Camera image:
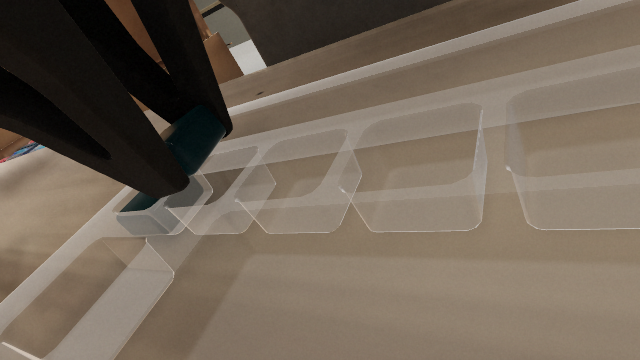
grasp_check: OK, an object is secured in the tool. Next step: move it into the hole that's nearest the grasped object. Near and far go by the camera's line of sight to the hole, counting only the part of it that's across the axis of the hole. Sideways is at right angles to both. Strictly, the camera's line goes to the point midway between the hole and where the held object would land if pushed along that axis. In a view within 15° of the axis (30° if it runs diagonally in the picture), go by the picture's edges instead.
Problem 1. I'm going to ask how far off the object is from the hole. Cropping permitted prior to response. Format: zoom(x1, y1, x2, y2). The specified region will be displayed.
zoom(140, 100, 300, 260)
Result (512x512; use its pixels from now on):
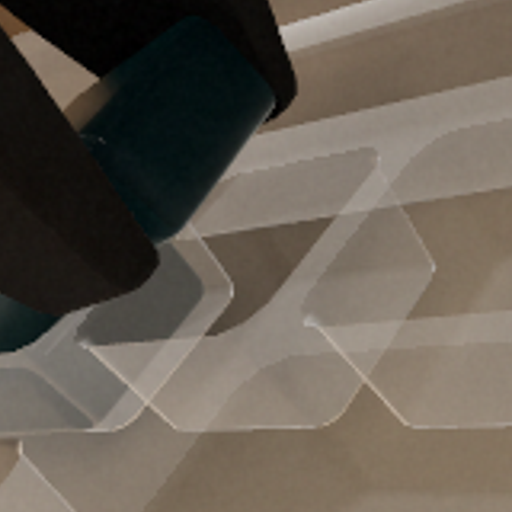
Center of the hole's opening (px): (227, 244)
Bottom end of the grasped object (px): (169, 201)
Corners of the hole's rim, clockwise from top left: (215, 180), (391, 144), (243, 331), (61, 346)
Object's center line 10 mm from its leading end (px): (75, 113)
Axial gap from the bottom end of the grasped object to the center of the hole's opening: 5 mm
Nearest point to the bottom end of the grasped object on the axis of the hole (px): (190, 197)
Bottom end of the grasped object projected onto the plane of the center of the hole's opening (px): (206, 247)
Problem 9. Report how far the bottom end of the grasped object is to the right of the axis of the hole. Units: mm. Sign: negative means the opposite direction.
-1
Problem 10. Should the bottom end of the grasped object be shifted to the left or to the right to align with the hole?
Right
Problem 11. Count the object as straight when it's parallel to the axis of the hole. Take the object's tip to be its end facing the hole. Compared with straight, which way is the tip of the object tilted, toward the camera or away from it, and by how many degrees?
Toward the camera, 7°
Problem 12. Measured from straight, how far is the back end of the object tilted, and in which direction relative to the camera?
7°, away from the camera
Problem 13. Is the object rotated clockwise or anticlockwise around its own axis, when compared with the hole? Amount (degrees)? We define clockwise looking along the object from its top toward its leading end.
Anticlockwise, 9°
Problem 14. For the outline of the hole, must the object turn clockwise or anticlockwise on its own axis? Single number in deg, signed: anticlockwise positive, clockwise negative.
-9
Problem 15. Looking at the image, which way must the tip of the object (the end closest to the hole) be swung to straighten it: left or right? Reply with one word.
left
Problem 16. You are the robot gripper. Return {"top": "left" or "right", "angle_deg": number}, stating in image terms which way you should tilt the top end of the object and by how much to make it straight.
{"top": "right", "angle_deg": 8}
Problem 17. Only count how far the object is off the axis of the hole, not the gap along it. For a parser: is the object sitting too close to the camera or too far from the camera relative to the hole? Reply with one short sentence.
It is too far from the camera.
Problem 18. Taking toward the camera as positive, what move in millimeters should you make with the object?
2 mm
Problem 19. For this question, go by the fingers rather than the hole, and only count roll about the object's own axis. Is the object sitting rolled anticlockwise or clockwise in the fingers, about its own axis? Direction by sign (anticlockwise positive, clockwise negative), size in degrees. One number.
11
